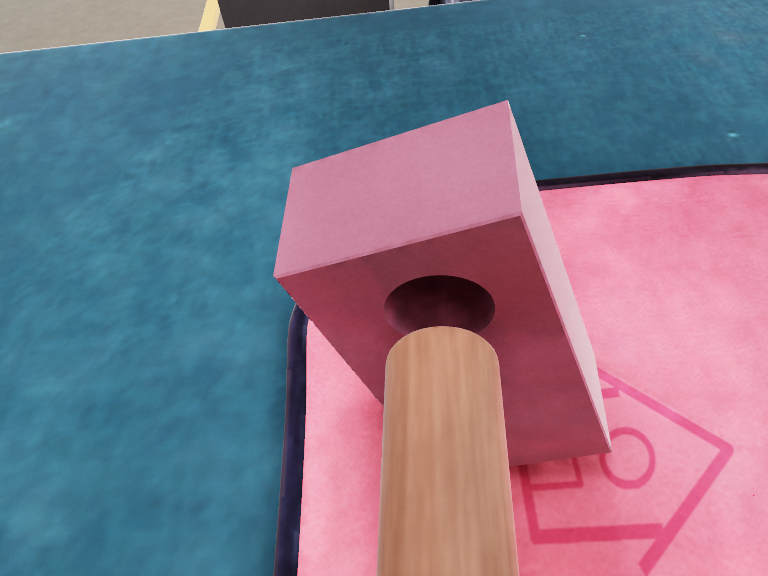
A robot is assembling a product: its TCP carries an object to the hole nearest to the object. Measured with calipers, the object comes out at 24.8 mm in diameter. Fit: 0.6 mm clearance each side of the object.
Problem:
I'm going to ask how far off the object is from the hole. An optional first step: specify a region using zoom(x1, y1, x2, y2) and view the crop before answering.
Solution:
zoom(250, 116, 710, 576)
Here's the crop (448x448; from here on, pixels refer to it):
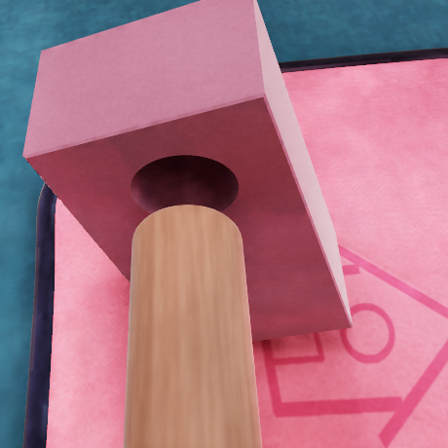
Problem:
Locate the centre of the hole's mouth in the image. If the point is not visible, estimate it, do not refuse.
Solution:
(184, 189)
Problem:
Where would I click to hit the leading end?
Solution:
(186, 234)
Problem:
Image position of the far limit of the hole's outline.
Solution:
(184, 220)
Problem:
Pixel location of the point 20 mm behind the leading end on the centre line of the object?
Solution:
(188, 310)
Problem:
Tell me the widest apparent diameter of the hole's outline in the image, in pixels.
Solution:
109
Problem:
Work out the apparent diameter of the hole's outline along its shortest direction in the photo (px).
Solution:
65
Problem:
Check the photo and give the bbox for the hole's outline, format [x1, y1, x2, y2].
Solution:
[130, 155, 238, 220]
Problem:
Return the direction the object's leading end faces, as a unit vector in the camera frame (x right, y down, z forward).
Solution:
[0.04, -0.72, 0.69]
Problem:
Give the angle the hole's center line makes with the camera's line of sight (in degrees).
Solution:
53
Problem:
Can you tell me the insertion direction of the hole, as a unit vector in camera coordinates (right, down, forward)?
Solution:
[0.04, -0.78, 0.63]
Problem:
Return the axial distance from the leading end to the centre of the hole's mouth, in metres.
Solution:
0.0124
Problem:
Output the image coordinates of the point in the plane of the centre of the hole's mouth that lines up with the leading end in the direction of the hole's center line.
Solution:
(185, 191)
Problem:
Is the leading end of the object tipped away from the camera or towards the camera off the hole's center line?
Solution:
away
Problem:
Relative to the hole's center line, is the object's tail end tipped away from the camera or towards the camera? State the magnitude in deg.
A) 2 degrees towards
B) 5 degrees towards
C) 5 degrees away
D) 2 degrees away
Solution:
B
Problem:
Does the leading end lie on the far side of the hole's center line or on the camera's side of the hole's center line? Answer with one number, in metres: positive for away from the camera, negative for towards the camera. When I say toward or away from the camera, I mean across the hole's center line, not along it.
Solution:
0.0005
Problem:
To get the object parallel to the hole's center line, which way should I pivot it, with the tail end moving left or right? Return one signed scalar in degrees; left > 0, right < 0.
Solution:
0
